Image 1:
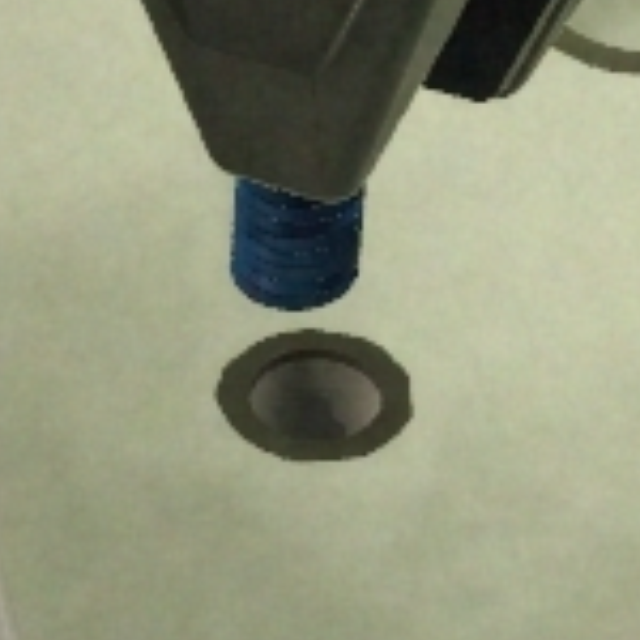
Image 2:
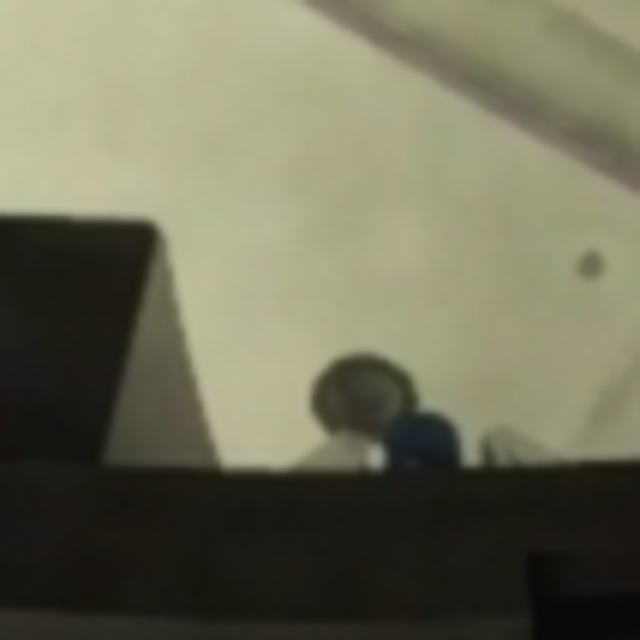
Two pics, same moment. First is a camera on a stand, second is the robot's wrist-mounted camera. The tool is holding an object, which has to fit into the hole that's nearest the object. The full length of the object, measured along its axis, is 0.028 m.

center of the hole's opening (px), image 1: [315, 394]
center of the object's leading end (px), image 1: [294, 271]
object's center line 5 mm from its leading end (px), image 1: [298, 215]
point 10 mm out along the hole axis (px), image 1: [319, 285]
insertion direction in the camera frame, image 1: [-0.03, 0.72, 0.69]
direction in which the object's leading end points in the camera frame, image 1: [-0.05, 0.72, 0.69]
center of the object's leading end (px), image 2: [422, 441]
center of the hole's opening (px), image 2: [364, 401]
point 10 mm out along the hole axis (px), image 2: [365, 439]
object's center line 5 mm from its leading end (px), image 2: [423, 461]
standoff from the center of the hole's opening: 17.7 mm
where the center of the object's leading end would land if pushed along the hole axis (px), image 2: [415, 374]
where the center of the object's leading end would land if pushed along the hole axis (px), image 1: [287, 467]
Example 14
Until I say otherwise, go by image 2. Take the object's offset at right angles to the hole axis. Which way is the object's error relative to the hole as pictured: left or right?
Right
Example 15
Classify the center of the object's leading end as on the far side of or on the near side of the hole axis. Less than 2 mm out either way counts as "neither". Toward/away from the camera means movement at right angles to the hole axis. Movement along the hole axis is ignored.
near side
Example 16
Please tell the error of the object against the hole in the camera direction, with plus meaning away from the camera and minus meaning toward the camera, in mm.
-3.5 mm
